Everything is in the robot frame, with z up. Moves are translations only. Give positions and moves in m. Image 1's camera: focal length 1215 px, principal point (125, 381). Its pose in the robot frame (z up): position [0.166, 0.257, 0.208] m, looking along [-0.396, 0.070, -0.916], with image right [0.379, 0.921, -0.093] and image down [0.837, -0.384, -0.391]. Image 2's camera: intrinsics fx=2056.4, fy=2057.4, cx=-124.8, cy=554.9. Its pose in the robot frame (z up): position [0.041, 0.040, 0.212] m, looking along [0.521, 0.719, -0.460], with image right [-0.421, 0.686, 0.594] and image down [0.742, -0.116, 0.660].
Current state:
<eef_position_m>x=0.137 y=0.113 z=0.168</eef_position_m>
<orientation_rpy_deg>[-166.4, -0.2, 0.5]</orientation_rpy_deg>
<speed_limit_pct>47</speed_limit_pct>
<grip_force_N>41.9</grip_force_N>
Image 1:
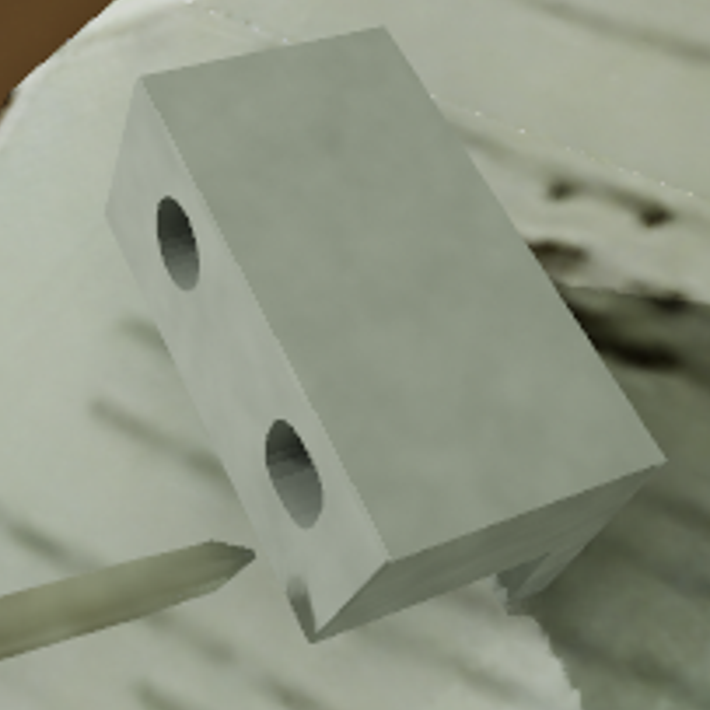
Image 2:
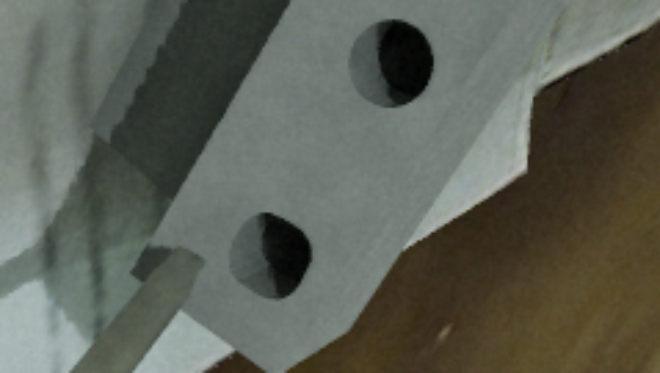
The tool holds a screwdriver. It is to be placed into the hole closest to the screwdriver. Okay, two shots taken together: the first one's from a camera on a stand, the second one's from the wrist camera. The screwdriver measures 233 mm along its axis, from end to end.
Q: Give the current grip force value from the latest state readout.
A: 41.9 N
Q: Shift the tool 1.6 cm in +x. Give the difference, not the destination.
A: x=0.016 y=0.000 z=0.000
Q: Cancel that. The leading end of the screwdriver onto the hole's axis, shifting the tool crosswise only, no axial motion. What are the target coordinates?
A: x=0.133 y=0.115 z=0.176
